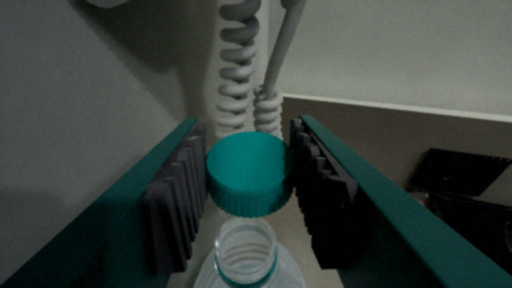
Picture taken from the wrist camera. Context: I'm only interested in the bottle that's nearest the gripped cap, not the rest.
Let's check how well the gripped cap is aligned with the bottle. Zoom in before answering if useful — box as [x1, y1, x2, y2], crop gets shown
[150, 78, 360, 288]
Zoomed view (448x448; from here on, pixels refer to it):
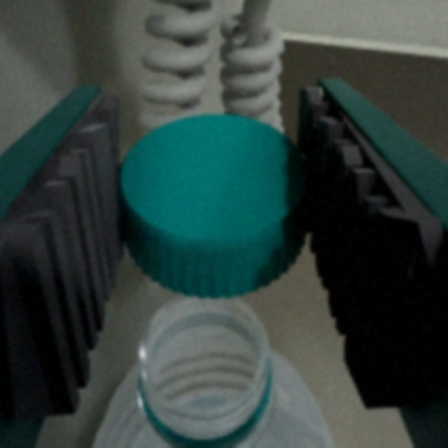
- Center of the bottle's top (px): [203, 345]
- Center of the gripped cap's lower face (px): [215, 217]
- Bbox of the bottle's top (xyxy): [136, 287, 269, 418]
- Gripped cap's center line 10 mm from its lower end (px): [214, 175]
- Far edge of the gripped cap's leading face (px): [210, 158]
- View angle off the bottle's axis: 28°
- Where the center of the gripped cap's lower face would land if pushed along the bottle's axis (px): [219, 321]
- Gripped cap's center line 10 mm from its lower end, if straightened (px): [214, 175]
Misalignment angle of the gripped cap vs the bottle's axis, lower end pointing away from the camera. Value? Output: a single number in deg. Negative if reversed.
+1
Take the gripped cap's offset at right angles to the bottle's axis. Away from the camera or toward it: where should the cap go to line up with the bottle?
Toward it
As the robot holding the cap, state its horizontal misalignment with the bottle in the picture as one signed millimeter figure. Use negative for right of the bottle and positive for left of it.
-3.8 mm
